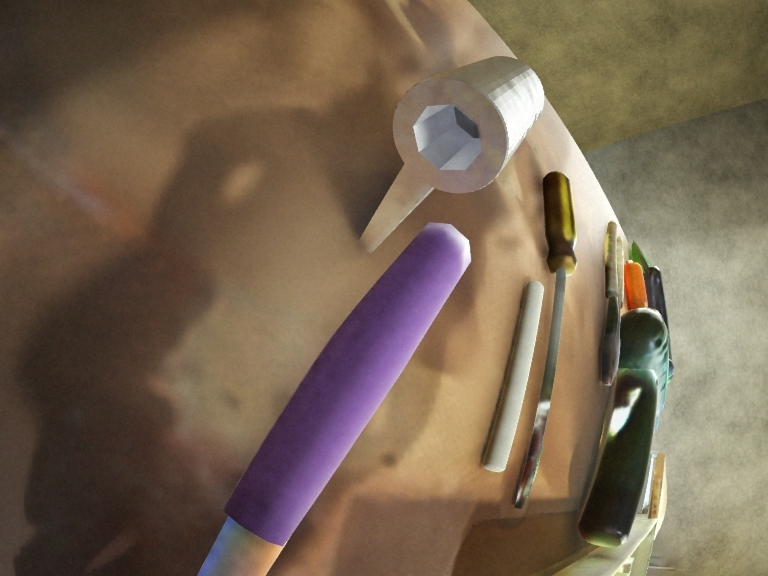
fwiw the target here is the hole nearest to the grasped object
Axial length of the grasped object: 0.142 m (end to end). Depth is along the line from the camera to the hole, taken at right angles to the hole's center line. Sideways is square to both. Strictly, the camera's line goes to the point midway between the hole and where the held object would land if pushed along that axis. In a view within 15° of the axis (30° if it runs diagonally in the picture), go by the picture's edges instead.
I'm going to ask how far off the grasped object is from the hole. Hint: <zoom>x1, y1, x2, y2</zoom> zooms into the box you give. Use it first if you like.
<zoom>240, 30, 620, 410</zoom>
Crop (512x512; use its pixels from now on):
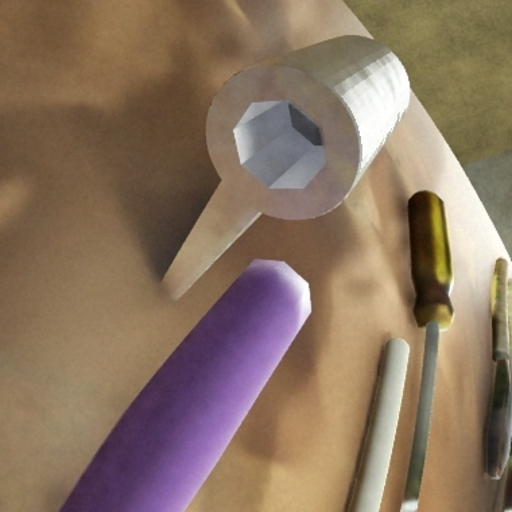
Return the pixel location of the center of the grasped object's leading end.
(274, 292)
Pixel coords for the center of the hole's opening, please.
(278, 145)
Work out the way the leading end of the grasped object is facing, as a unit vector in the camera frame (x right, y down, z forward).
[0.50, -0.61, 0.61]
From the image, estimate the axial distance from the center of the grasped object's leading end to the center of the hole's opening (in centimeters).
0.59
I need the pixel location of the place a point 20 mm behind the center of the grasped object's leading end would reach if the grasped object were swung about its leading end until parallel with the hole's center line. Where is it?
(213, 374)
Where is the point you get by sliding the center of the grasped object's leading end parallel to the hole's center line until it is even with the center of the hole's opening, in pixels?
(288, 274)
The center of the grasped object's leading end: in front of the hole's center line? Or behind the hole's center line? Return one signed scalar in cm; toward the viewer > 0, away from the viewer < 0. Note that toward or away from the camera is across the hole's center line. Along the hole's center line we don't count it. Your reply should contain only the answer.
-1.69
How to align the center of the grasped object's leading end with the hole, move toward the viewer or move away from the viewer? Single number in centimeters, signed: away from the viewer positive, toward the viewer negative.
-1.69
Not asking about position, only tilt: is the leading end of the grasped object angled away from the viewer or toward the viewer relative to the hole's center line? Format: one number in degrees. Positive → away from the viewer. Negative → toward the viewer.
0
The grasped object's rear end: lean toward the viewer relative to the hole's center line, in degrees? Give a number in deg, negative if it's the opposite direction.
0
